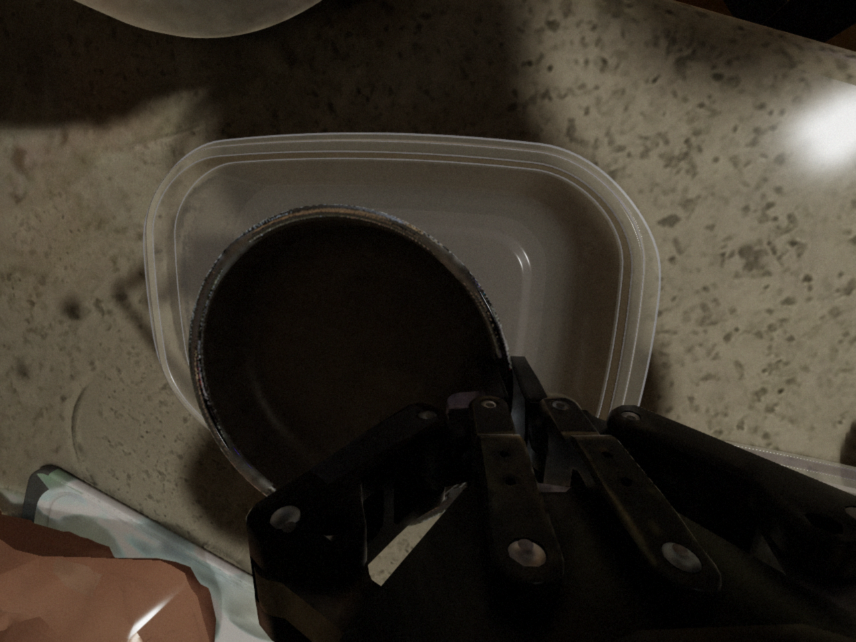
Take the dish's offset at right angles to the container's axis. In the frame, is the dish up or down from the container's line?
It's down from the line in the frame.
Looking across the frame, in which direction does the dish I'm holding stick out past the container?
To the right.
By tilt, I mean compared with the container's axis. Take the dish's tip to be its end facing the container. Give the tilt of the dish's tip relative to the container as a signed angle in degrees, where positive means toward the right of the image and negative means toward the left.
-3°
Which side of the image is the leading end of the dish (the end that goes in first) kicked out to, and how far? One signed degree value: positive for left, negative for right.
3°
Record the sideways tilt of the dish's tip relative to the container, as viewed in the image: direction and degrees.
Left, 3°
